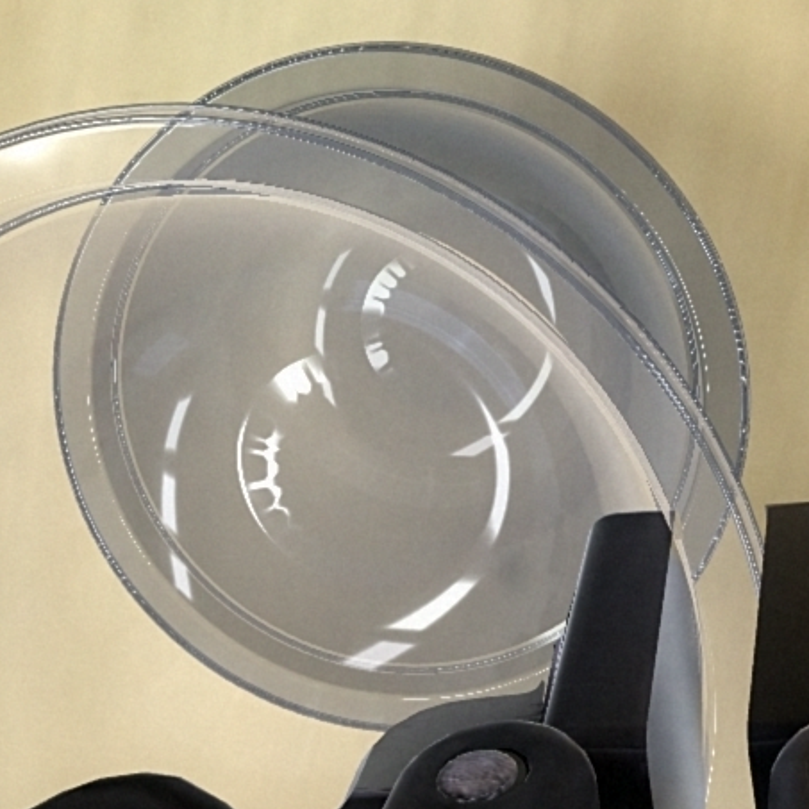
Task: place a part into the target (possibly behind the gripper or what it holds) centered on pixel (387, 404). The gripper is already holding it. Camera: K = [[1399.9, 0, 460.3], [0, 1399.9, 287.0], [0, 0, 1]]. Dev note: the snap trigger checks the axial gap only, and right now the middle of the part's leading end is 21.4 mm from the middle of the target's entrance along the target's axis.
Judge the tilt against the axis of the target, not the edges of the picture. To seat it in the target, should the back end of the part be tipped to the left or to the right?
right
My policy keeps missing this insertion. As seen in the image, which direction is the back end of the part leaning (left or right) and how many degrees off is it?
Left, 2.7 degrees
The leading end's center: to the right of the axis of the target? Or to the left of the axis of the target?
Right
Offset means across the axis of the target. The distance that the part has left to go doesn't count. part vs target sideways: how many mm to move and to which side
0.8 mm, left
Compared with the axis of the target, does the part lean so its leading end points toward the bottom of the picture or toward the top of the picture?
Up
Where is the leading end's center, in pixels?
[360, 468]
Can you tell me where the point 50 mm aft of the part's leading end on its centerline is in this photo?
[213, 661]
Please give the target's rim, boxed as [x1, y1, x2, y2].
[88, 88, 704, 694]
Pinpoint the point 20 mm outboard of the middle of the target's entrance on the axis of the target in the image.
[356, 444]
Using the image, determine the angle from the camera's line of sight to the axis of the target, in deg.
18.1°
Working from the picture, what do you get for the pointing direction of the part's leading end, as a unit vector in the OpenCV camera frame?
[0.19, -0.21, 0.96]
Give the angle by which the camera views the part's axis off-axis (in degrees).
24.8°
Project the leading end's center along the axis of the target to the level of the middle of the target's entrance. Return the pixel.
[393, 423]
